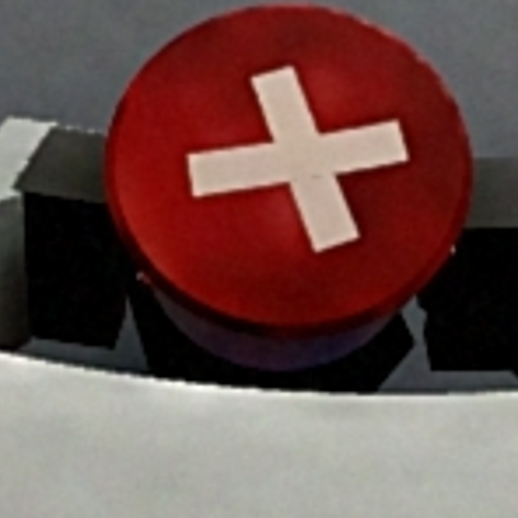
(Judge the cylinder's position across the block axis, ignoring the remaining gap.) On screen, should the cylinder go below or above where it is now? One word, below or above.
below
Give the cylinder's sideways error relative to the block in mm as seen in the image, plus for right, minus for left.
+1.1 mm
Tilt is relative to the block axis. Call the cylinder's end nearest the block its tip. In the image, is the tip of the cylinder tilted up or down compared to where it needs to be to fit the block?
up
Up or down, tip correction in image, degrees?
Down 2°
